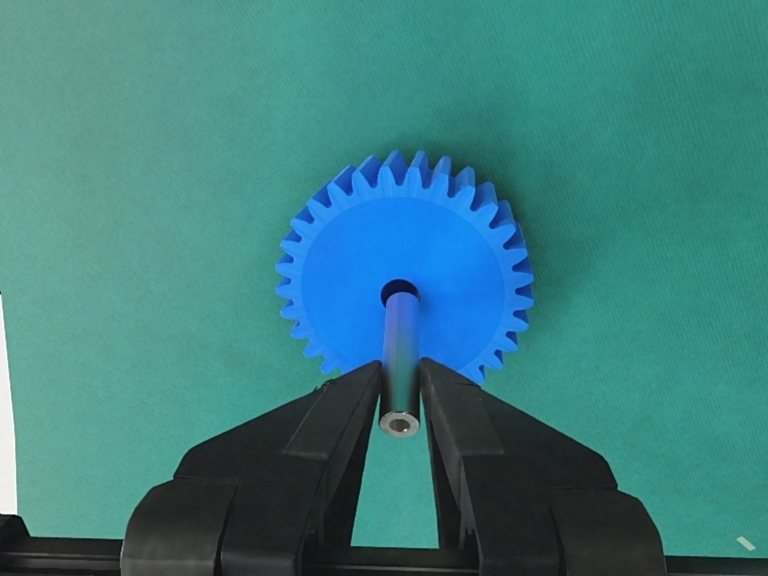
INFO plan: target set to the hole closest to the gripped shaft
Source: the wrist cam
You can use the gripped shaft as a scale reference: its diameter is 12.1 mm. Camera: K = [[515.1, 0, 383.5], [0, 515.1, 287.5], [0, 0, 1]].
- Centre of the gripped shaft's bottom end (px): (402, 304)
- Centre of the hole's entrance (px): (400, 297)
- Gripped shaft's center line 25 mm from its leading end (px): (401, 353)
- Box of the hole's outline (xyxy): [381, 280, 418, 313]
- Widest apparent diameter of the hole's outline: 37 px
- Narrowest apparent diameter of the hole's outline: 33 px
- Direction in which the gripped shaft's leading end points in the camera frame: [0.05, -0.62, 0.78]
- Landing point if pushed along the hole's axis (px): (404, 298)
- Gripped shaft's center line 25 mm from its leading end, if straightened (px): (394, 338)

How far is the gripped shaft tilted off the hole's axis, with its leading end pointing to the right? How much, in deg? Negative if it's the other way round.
-8

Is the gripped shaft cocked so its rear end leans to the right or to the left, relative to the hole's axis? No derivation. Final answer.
Right

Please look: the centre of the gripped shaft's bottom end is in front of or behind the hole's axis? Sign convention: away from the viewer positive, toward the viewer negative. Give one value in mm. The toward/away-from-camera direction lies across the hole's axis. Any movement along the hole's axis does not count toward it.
0.0

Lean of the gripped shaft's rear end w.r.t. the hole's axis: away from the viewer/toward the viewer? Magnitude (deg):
13 deg away

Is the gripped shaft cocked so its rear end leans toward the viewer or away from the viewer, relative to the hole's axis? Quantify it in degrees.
13 deg away
